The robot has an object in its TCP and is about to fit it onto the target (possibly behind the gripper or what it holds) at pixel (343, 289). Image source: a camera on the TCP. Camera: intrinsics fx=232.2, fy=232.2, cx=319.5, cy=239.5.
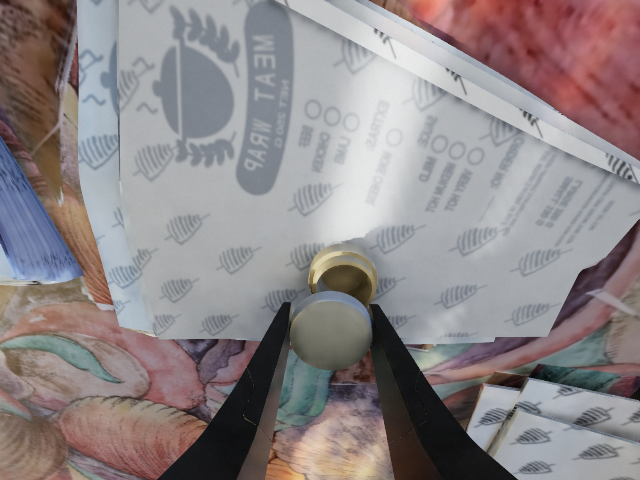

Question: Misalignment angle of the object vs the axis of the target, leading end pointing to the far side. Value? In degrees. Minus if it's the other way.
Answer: 5

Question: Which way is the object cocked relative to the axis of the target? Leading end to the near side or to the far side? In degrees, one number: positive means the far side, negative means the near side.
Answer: 5

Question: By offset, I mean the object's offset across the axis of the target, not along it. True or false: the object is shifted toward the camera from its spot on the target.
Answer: False

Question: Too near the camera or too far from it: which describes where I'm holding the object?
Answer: Too far from it.
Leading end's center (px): (330, 326)
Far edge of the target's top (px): (345, 315)
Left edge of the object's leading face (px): (290, 327)
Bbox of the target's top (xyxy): [312, 261, 375, 315]
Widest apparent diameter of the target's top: 64 px
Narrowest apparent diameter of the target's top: 54 px
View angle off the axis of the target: 34 deg
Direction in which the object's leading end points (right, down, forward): [0.03, -0.29, 0.96]
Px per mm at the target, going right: 1.9
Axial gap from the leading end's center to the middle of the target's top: 14 mm
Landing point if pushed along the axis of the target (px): (330, 307)
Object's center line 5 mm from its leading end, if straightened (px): (330, 333)
